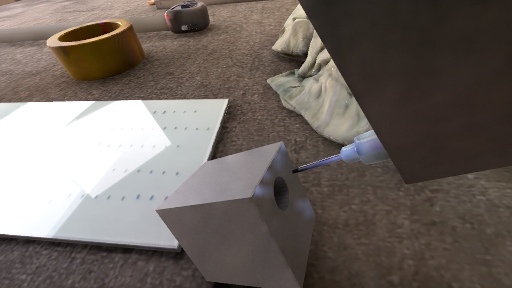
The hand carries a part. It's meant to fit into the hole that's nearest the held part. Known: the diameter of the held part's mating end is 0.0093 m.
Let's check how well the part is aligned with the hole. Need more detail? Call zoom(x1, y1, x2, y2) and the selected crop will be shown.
zoom(230, 80, 390, 240)
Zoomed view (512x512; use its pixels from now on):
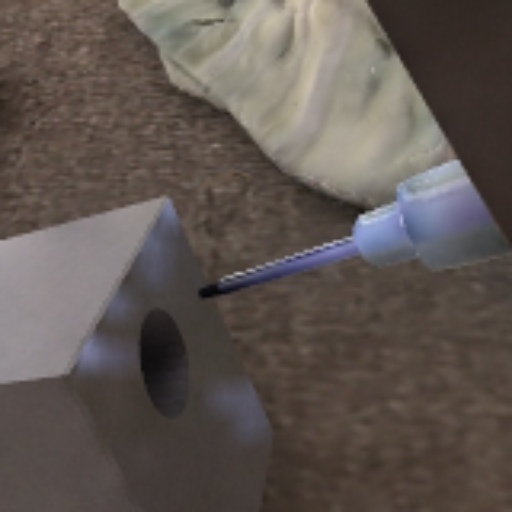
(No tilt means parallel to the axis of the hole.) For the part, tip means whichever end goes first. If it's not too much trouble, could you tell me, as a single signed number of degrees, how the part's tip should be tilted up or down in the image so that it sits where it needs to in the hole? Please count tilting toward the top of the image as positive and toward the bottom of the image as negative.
+6°
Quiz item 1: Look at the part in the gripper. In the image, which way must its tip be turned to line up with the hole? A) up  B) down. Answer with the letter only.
A
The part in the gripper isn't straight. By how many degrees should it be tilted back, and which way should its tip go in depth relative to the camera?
8°, tip toward the camera
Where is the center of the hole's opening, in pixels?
(165, 362)
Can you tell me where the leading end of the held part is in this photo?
(198, 294)
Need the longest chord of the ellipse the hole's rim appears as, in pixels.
111
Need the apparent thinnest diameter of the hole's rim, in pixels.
48
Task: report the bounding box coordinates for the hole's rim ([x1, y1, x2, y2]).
[139, 308, 189, 418]
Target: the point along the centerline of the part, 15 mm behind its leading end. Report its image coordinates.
(324, 255)
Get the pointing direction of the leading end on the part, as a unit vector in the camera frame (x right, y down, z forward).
[-0.73, 0.34, 0.59]
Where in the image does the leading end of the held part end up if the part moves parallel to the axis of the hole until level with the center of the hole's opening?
(156, 302)
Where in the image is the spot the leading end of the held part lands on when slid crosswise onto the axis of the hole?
(209, 356)
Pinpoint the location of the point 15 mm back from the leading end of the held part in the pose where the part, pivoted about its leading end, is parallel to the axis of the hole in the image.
(334, 269)
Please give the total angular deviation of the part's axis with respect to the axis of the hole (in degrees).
10
